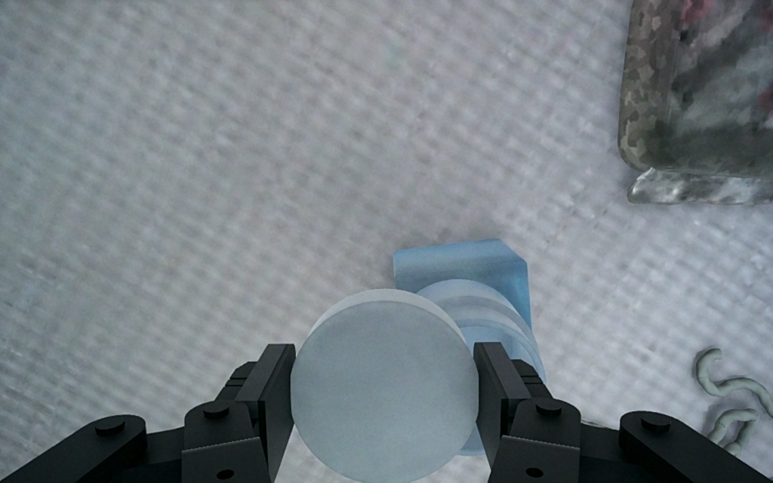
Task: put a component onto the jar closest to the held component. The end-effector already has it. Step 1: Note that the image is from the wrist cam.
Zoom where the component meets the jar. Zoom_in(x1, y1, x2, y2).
zoom_in(180, 13, 650, 483)
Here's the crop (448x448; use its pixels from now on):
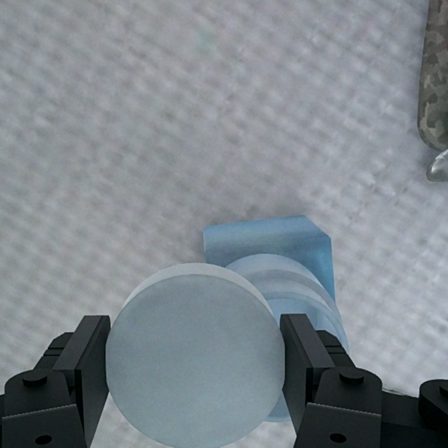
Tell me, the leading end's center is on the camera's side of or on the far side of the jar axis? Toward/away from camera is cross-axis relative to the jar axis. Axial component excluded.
camera's side
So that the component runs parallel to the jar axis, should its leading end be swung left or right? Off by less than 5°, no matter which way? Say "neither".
neither
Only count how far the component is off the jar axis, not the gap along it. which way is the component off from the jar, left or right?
left
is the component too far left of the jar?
yes
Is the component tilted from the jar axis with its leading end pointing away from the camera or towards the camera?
away
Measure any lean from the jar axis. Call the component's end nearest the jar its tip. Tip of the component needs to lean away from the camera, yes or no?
No
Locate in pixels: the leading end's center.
[196, 342]
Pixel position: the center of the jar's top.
[279, 359]
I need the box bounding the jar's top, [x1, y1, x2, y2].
[210, 293, 349, 422]
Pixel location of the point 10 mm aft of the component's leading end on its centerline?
[195, 354]
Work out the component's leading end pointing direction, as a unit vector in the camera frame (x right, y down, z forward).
[0.02, -0.11, 0.99]
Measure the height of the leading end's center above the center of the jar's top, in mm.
5.5
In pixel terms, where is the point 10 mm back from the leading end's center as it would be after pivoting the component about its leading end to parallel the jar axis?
[196, 356]
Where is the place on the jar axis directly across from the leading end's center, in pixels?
[282, 367]
